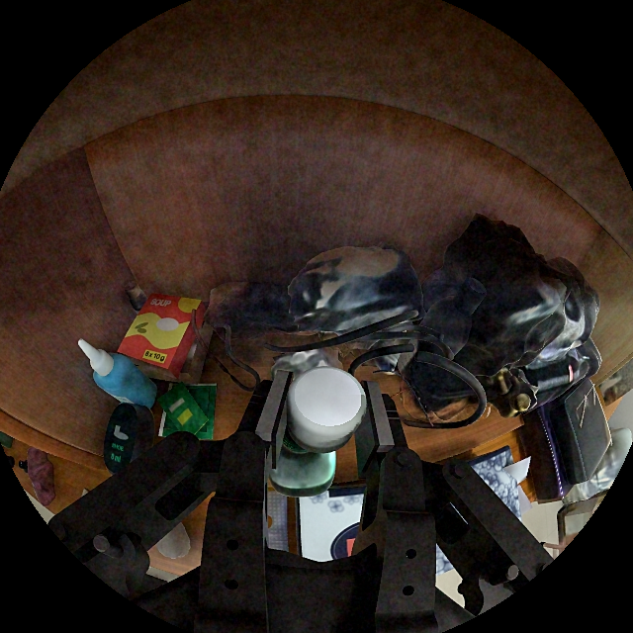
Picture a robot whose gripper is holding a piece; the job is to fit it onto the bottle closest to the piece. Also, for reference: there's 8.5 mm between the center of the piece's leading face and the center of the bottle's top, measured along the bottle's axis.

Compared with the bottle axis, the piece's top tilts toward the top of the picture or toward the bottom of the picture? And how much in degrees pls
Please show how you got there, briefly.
Leading end at [320, 421]
20 mm back along its center line: [327, 400]
If it were straight, that would be at [325, 409]
The difference has a component of 8.9 px toward the top of the picture
At about 2.47 px/mm, that's 8.9 / 2.47 = 3.6 mm
Its top leans asin(3.6 / 20) = 10° that way, so its leading end points toward the bottom of the picture
Final answer: 10° up
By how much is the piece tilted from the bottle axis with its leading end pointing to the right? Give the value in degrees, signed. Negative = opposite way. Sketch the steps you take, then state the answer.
Leading end at [320, 421]
20 mm back along its center line: [327, 400]
If it were straight, that would be at [325, 409]
The difference has a component of 1.7 px to the right
At about 2.64 px/mm, that's 1.7 / 2.64 = 0.6 mm
Its top leans asin(0.6 / 20) = 2° that way, so its leading end points to the left
Final answer: -2
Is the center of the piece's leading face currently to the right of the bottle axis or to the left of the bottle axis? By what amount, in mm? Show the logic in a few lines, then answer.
Leading end at [320, 421], bottle at [300, 425]
Gap along the axis ≈ 8.5 mm
Pushed straight on, it lands at [319, 425]
Its miss has a component of 18.7 px to the right
Scale that way ≈ 2.08 px/mm
Offset = 18.7 / 2.08 = 9.0 mm
Final answer: 9.0 mm right
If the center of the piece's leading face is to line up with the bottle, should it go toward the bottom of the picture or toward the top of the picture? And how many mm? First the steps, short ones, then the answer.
Leading end at [320, 421], bottle at [300, 425]
Gap along the axis ≈ 8.5 mm
Pushed straight on, it lands at [319, 425]
Its miss has a component of 0.7 px toward the top of the picture
Scale that way ≈ 1.96 px/mm
Offset = 0.7 / 1.96 = 0.4 mm
Final answer: 0.4 mm down
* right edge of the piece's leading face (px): [354, 421]
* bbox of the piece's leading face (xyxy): [286, 392, 354, 453]
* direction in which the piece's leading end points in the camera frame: [-0.10, 0.76, 0.64]
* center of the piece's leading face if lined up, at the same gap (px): [300, 421]
